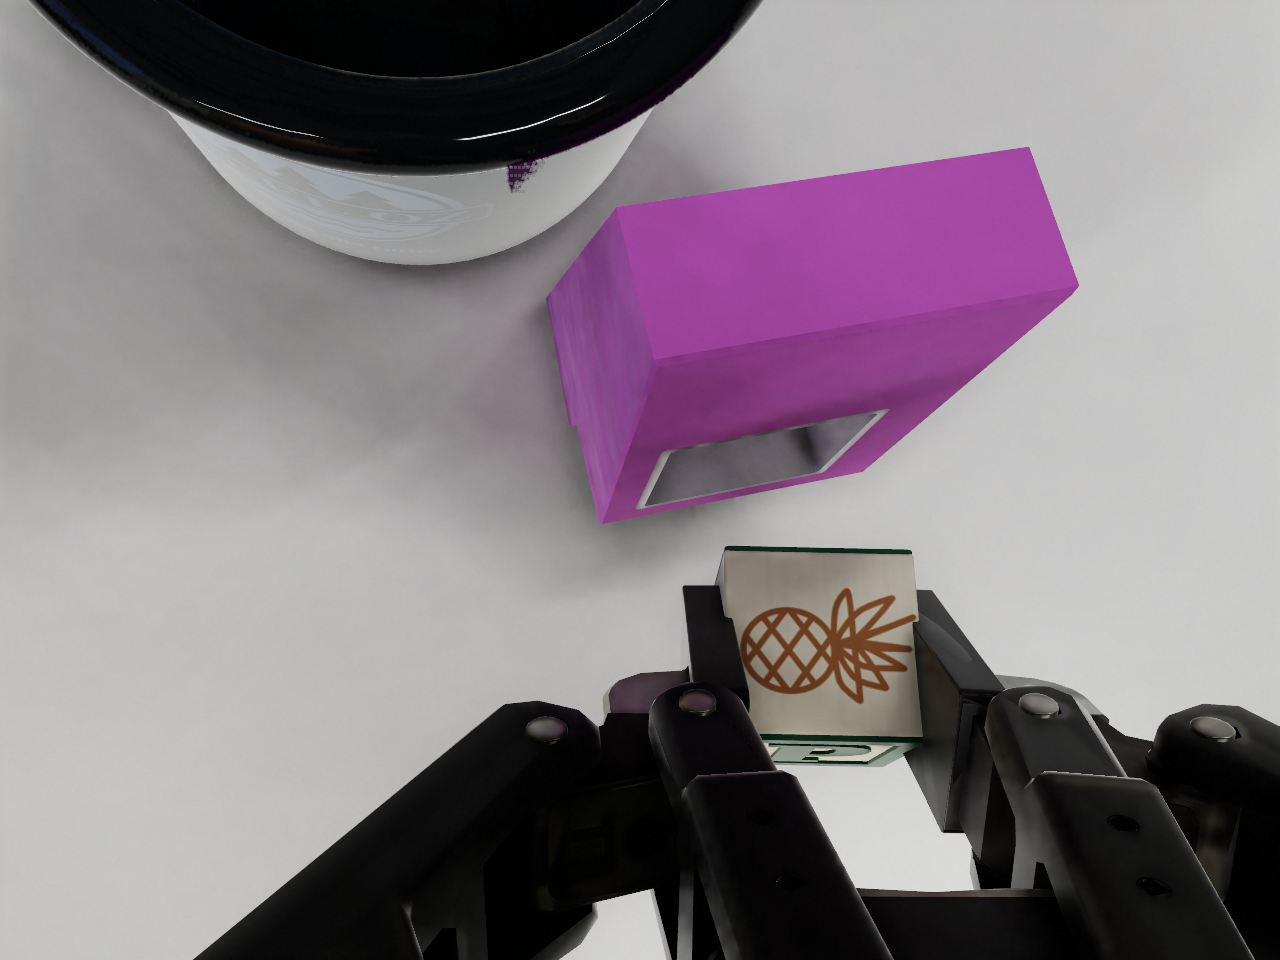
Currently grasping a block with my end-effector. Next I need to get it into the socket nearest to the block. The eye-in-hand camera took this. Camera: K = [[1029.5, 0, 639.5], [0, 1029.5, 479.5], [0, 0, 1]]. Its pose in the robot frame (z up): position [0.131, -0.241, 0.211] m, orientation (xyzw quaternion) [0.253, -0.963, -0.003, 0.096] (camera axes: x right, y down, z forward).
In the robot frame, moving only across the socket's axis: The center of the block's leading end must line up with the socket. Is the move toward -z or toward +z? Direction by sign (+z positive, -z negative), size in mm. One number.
3.4

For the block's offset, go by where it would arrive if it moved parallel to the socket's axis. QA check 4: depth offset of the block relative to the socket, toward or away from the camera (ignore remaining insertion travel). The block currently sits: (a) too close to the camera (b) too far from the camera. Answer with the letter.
b

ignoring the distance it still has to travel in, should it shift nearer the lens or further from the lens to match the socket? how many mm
nearer the lens, 4.8 mm

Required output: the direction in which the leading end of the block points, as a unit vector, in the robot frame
[0.37, -0.83, -0.42]

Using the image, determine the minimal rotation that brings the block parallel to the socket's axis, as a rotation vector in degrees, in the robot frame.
[-2, -8, 14]

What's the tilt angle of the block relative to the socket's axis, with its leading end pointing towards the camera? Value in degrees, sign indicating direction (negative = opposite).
-11

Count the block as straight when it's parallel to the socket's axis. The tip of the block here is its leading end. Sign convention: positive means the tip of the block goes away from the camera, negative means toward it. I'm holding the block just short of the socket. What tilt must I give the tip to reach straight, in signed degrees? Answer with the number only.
-11

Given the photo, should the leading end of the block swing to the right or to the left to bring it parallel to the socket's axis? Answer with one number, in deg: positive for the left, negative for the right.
12

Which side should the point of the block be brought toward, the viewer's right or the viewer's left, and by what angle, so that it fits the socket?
The viewer's left, 12°

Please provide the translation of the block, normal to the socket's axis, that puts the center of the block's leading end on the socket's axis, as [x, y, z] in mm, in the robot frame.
[4.4, 2.2, 3.4]

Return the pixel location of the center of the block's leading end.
(804, 574)

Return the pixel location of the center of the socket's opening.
(752, 463)

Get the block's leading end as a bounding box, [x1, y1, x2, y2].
[710, 545, 913, 600]

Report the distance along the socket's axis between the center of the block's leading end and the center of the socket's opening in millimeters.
19.8 mm

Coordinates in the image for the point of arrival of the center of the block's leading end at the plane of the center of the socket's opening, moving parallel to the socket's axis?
(774, 464)
